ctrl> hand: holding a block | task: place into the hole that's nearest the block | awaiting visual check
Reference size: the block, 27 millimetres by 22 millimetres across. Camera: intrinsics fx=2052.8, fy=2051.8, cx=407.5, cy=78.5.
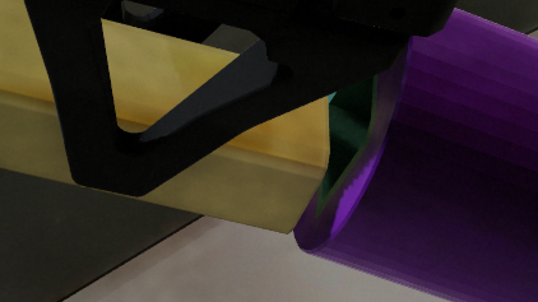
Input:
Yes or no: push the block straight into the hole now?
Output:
No. Tilt the block's rear end 5° up in the image, pivoting on its leading end. Move the block 8.9 mm up in the image and 3.2 mm toward the camera. Then guide it straight in.
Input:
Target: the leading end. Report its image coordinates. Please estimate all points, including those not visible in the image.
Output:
[310, 151]
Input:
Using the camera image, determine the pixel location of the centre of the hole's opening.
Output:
[348, 118]
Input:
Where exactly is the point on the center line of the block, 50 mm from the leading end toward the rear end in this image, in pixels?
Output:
[71, 92]
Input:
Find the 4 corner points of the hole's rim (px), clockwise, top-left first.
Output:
[375, 33], [370, 133], [321, 203], [328, 104]
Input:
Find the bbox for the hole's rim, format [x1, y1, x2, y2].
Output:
[321, 33, 375, 203]
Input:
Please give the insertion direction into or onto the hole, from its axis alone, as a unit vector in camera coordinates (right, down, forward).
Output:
[0.90, 0.33, 0.29]
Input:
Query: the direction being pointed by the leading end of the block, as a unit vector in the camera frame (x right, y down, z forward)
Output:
[0.92, 0.24, 0.32]
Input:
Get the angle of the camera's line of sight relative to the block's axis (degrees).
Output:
74°
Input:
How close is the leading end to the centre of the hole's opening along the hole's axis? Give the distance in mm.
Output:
4.3 mm
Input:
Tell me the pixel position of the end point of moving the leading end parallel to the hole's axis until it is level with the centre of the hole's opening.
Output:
[329, 158]
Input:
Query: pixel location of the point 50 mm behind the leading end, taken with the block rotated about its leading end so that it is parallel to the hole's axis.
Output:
[77, 69]
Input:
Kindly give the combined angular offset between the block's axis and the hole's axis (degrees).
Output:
5°
